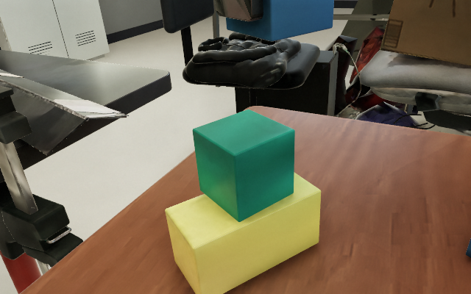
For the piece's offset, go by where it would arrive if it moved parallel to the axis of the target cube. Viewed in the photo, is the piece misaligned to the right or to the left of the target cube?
Right
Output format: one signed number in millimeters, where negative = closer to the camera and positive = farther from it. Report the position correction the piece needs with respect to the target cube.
-19.0
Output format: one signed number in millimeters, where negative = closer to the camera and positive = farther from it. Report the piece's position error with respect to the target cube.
19.0
